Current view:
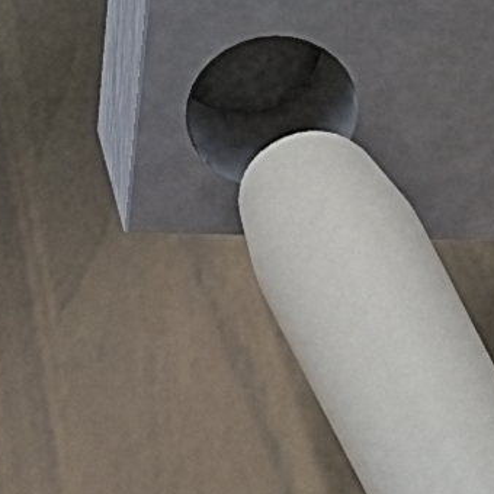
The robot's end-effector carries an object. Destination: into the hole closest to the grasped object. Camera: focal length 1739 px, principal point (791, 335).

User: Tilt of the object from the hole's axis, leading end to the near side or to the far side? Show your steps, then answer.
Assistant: If it were straight, the object would be seen about 31° from end-on
It's seen about 36° from end-on
Its tail end leans 36 - 31 = 5° to the far side, so its leading end points to the near side
=> near side
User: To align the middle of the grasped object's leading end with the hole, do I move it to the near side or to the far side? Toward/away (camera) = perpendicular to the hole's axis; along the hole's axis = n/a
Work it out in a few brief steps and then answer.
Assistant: Leading end at (301, 177), hole at (273, 113)
Gap along the axis ≈ 8.2 mm
Pushed straight in, it lands at (286, 141)
Its miss has a component of 31.4 px to the far side
Scale that way ≈ 8.2 px/mm
Offset = 31.4 / 8.2 = 3.8 mm
=> near side
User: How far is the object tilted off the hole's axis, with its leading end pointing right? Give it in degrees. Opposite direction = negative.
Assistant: -2
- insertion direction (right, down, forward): [-0.41, -0.55, 0.73]
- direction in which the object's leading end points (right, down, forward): [-0.46, -0.60, 0.66]
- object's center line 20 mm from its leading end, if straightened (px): (343, 275)
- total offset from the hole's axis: 3.8 mm
